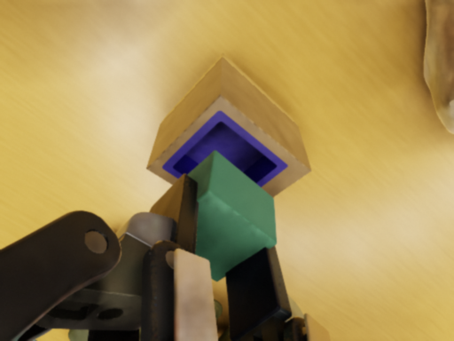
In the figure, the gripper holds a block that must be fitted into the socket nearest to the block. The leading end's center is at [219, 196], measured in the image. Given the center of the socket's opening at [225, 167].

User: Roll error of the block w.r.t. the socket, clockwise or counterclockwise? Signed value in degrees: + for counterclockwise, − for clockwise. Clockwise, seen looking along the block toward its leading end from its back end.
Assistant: -1

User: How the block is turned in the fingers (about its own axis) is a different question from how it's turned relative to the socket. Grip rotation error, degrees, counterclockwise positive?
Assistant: -2°

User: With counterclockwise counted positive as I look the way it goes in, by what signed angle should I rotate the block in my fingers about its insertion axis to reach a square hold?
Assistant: 2°

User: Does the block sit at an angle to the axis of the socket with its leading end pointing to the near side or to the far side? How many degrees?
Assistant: far side, 5 degrees

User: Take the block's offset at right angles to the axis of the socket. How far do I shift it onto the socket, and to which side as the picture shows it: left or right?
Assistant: 2.3 mm to the right

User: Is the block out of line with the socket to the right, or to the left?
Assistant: left
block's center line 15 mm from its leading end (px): [217, 221]
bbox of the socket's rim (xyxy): [170, 120, 279, 204]
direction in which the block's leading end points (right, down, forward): [0.03, -0.58, 0.81]
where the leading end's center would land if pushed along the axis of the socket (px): [220, 166]
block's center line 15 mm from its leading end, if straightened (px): [218, 224]
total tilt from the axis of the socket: 5 degrees
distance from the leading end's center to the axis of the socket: 0.23 cm
